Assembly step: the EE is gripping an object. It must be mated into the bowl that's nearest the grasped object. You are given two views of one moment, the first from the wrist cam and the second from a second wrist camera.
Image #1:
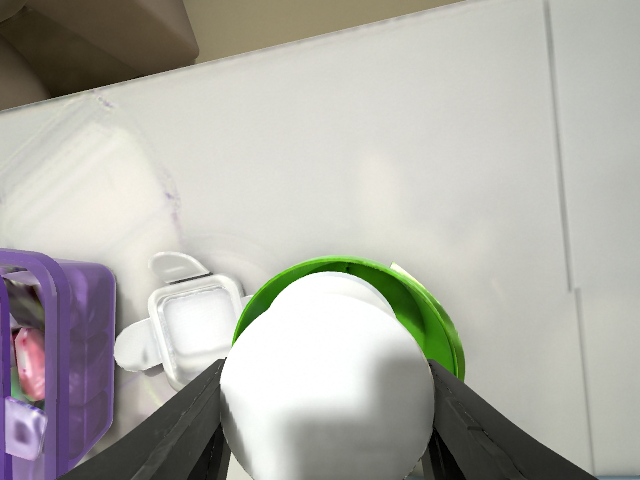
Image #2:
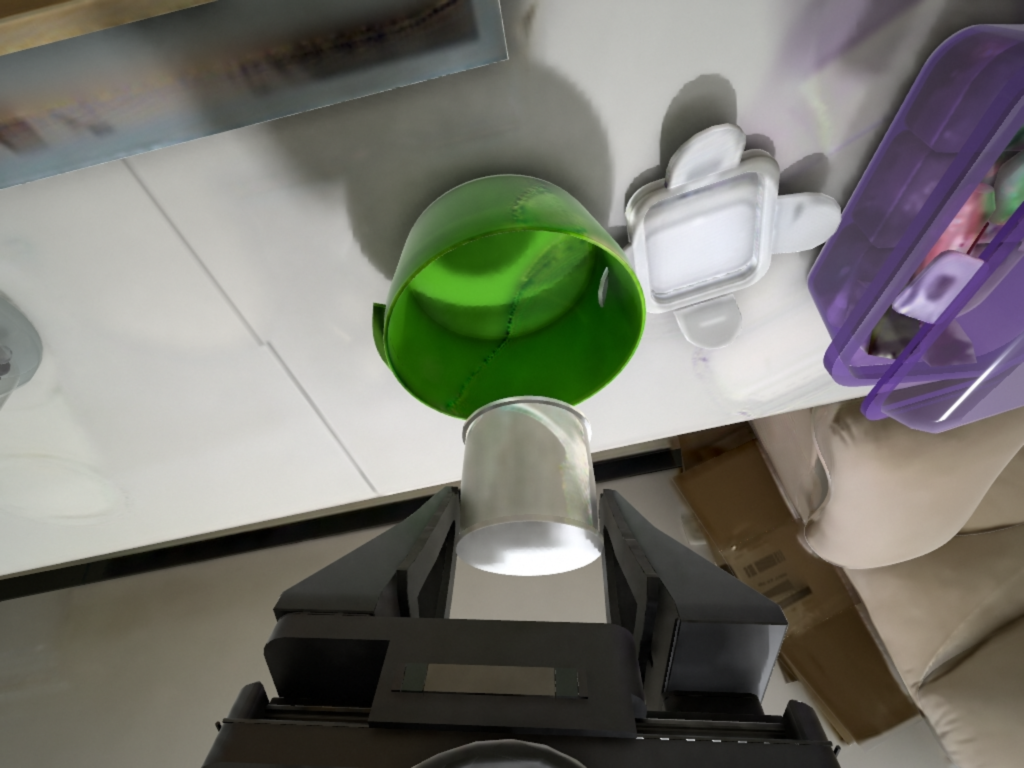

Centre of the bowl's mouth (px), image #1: (337, 371)
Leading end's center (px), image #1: (330, 339)
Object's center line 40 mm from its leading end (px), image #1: (326, 390)
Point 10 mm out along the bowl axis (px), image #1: (333, 382)
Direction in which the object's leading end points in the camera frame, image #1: [0.05, -0.02, 1.00]
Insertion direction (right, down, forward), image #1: [0.18, -0.08, 0.98]
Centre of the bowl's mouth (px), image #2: (517, 343)
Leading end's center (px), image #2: (526, 433)
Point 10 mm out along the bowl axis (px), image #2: (521, 361)
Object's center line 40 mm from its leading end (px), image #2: (528, 534)
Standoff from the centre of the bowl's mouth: 25 mm
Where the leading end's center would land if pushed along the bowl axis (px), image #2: (517, 384)
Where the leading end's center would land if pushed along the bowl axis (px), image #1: (339, 318)

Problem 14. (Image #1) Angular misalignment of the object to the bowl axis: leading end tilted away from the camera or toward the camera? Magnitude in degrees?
Away, 6 degrees

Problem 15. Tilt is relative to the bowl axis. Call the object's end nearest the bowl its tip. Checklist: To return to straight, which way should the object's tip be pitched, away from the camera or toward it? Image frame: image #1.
The tip should be pitched 6° toward the camera.

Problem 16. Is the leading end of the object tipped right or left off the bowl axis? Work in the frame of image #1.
Left

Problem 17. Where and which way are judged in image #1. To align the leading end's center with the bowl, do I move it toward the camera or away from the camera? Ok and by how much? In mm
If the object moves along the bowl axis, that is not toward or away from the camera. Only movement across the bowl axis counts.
Away, 23 mm

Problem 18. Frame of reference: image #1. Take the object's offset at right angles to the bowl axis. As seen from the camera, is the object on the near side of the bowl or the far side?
near

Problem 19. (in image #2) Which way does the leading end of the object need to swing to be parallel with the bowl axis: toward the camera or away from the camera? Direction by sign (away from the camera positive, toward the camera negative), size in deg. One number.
3

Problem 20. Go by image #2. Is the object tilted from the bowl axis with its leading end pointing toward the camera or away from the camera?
Toward
